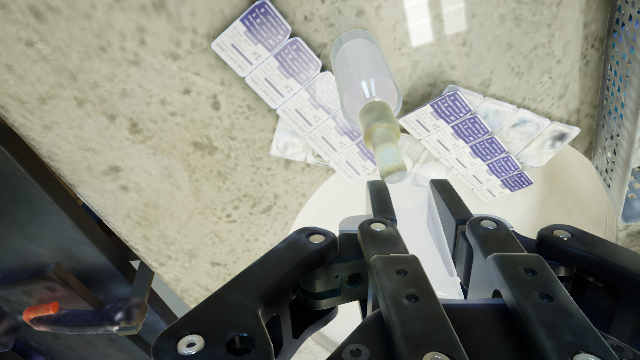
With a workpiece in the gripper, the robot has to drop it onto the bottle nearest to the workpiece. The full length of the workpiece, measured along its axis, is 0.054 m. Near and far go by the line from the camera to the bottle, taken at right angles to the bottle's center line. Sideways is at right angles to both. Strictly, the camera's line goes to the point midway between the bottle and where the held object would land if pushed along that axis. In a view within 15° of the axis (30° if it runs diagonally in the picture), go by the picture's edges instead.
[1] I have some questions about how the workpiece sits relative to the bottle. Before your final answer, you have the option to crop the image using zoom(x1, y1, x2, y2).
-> zoom(310, 130, 490, 310)
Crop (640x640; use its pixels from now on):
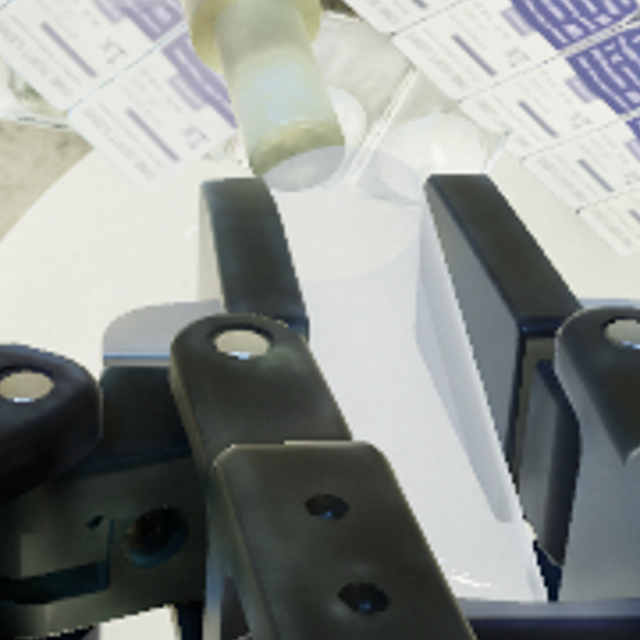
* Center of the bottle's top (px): [299, 159]
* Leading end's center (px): [332, 215]
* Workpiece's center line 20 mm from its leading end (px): [364, 344]
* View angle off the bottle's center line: 42°
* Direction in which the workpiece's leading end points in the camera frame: [-0.01, -0.65, 0.76]
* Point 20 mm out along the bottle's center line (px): [335, 273]
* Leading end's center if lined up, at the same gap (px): [321, 230]
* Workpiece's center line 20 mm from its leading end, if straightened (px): [374, 343]
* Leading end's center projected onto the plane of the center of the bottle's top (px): [309, 145]
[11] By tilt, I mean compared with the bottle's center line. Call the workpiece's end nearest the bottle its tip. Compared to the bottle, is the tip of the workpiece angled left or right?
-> Right.
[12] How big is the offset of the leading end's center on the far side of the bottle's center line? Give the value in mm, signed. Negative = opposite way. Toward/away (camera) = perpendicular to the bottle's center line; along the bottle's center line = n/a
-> -1.7
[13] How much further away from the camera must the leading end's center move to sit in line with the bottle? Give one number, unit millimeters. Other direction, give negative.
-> +1.7
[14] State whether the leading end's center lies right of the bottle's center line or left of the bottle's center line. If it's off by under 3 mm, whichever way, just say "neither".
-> neither
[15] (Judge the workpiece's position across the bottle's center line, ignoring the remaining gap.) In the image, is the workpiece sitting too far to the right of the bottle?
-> Yes
